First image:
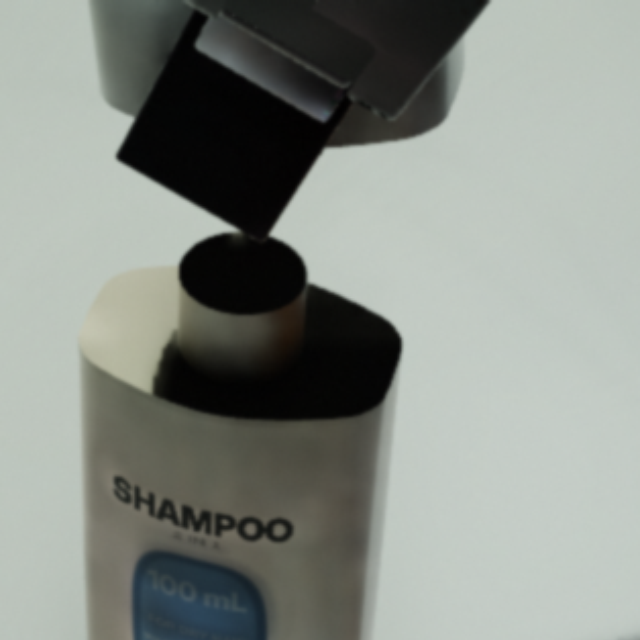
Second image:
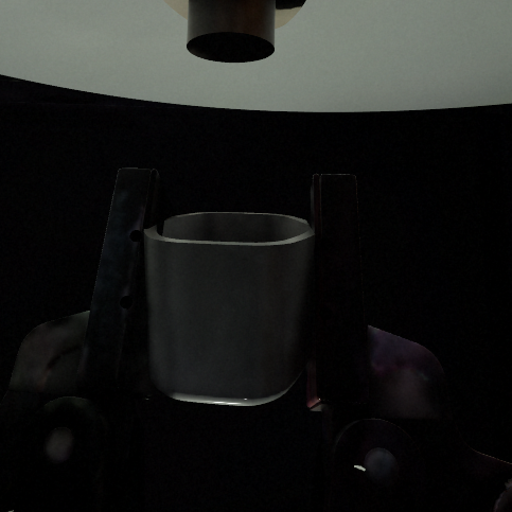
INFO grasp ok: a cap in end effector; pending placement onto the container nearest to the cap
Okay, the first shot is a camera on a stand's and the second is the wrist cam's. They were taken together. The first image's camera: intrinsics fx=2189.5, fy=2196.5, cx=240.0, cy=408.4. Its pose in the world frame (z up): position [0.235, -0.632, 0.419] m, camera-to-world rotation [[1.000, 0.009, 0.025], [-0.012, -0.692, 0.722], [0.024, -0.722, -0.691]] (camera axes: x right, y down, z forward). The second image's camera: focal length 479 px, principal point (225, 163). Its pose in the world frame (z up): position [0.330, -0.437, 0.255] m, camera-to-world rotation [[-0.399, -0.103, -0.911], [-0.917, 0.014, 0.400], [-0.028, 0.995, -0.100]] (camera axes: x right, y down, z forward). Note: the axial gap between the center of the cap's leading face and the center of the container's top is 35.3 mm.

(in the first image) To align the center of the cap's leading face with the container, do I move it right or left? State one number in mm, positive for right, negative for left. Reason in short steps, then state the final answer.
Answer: Leading end at (281, 75), container at (242, 272)
Gap along the axis ≈ 35.3 mm
Pushed straight on, it lands at (271, 288)
Its miss has a component of 29.6 px right
Scale that way ≈ 7.21 px/mm
Offset = 29.6 / 7.21 = 4.1 mm
So: -4.1
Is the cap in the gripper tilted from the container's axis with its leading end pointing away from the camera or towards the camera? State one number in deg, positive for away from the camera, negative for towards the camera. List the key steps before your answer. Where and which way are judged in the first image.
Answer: Leading end at (281, 75)
10 mm back along its center line: (276, 7)
If it were straight, that would be at (284, 8)
The difference has a component of 1.0 px away from the camera
At about 4.53 px/mm, that's 1.0 / 4.53 = 0.2 mm
Its tail end leans asin(0.2 / 10) = 1° that way, so its leading end points towards the camera
So: -1
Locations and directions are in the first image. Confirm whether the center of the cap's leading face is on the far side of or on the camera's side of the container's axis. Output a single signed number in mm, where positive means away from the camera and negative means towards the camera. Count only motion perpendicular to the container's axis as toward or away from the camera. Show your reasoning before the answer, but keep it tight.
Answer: The first image: leading end at (281, 75), container at (242, 272)
The second image: leading end at (233, 224), container at (230, 49)
Let g be the gap along the axis, d the offset away from the first image's camera, and s the offset to the right in the first image
s ≈ 4.1 mm
In the first image it looks 25.0 mm out along the axis: 0.76 g + 0.65 d - 0.01 s = 25.0
In the second image it looks 1.5 mm across the axis (right is positive): -0.93 d - 0.36 s = 1.5
Solving: g = 35.7 mm, d = -3.2 mm
So: -3.2
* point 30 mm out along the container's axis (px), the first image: (248, 94)
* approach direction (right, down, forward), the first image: [-0.02, 0.72, 0.69]
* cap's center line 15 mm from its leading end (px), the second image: (232, 304)
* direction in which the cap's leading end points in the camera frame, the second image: [0.01, -1.00, 0.00]
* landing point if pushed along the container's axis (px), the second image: (238, 41)
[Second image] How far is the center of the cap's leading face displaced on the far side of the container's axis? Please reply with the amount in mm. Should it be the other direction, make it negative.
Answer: -5.0
